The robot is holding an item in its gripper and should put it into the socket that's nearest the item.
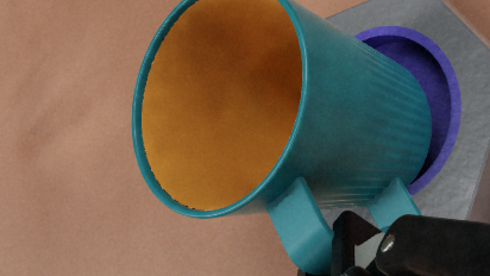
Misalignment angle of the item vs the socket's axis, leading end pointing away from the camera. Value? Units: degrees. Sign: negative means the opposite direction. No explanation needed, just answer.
0
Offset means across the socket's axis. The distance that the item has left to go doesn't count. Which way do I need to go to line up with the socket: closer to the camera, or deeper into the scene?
Closer to the camera.
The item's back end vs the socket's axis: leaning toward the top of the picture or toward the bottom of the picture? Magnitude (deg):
0 degrees
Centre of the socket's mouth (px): (377, 112)
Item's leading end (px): (366, 131)
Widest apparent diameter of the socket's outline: 161 px
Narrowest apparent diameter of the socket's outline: 135 px
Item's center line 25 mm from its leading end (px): (335, 123)
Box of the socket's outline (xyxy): [313, 35, 451, 194]
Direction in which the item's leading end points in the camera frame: [0.53, 0.21, 0.82]
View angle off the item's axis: 33 degrees
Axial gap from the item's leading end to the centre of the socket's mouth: 0.2 mm
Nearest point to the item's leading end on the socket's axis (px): (377, 112)
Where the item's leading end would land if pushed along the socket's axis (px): (366, 131)
